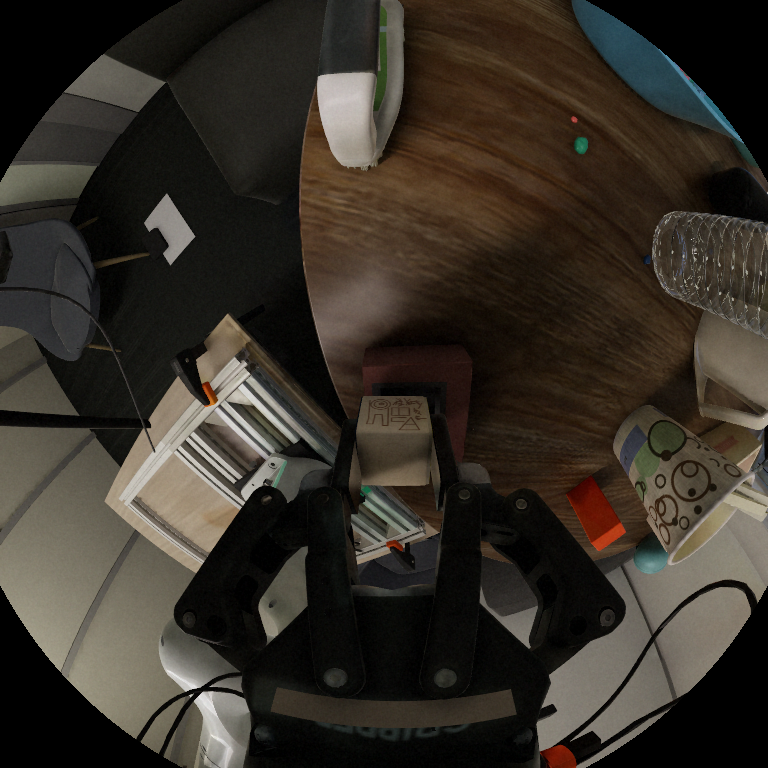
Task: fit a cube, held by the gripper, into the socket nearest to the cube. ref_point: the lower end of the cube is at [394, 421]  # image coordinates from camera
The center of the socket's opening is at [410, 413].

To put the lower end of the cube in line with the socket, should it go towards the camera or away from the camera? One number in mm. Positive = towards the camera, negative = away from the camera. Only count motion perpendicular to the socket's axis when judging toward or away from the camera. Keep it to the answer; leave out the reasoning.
-2
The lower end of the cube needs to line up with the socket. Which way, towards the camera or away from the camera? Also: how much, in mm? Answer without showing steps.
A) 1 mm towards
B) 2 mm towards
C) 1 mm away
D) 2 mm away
D
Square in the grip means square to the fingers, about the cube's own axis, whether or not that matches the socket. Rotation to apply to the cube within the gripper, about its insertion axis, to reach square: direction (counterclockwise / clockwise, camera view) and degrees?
counterclockwise, 2°
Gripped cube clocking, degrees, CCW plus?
-2°
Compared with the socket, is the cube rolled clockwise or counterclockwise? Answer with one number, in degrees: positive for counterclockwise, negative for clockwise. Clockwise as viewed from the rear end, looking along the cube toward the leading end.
-1
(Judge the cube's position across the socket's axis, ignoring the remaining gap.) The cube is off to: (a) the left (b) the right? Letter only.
a
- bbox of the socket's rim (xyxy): [378, 386, 440, 438]
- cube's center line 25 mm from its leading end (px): [394, 453]
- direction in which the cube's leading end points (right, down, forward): [0.03, -0.44, 0.90]
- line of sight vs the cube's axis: 33°
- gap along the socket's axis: 10 mm
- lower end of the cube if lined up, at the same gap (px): [411, 424]
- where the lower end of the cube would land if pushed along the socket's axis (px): [394, 410]
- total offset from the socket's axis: 9 mm
